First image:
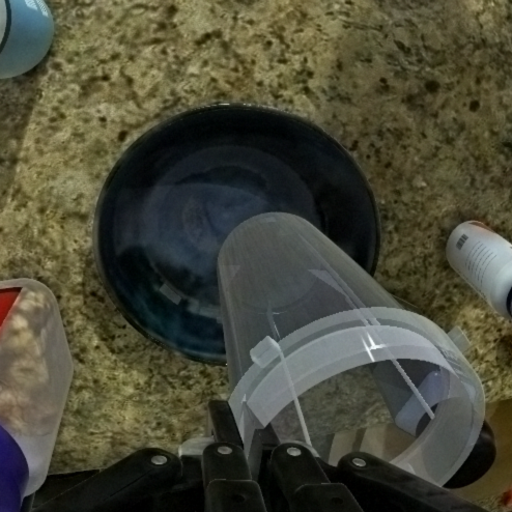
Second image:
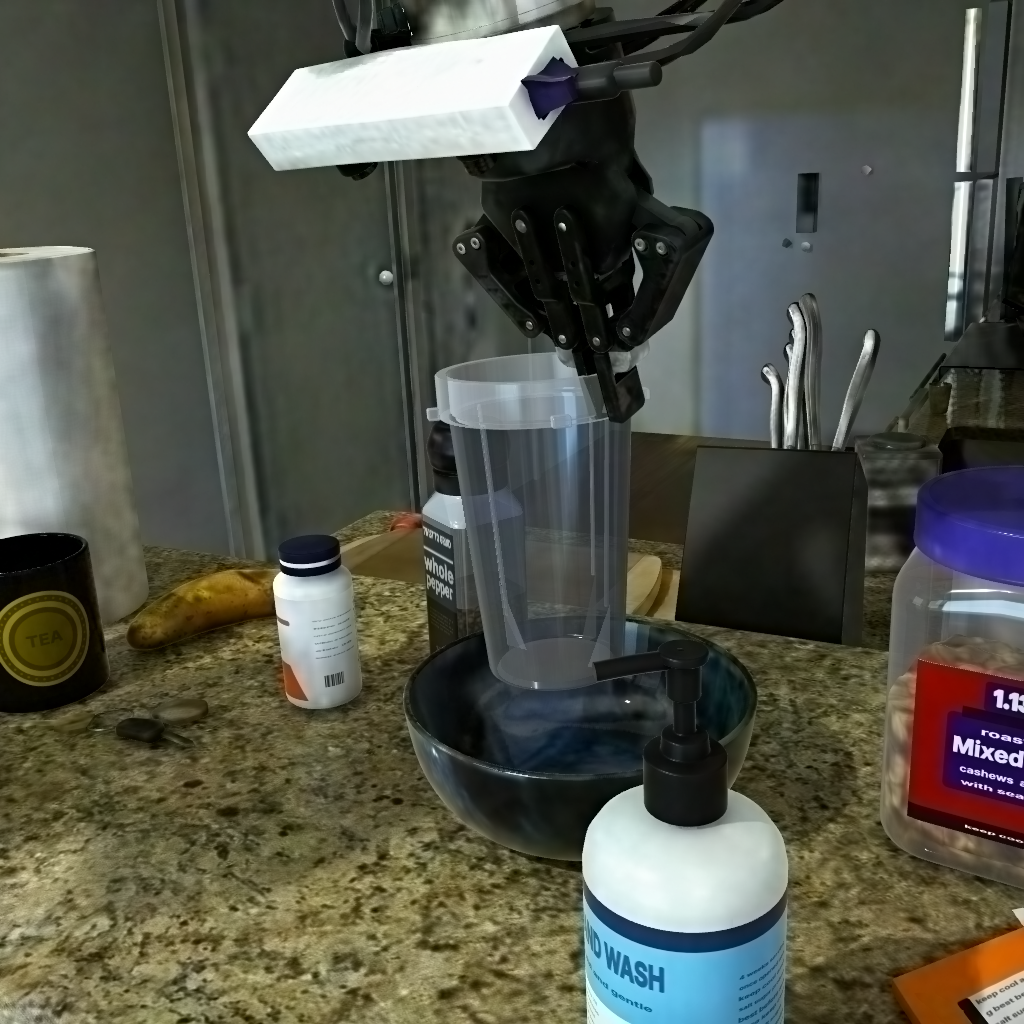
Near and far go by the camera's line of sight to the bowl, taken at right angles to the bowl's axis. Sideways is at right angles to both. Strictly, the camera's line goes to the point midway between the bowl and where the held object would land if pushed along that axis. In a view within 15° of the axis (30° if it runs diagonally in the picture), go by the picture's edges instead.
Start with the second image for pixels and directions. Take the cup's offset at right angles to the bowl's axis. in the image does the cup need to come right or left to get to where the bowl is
right
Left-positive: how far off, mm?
10.2 mm
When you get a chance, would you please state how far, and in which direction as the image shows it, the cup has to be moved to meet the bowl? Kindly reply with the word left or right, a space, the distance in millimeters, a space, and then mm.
right 10.2 mm
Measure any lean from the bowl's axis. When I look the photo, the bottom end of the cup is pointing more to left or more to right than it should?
right
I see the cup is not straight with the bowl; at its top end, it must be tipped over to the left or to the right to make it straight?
It must be tipped to the right.
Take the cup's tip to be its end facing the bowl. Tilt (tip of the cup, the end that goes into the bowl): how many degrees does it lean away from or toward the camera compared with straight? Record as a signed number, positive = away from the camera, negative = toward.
-2°
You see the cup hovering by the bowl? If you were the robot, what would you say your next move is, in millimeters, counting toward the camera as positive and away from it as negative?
+18.2 mm
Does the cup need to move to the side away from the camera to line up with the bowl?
No
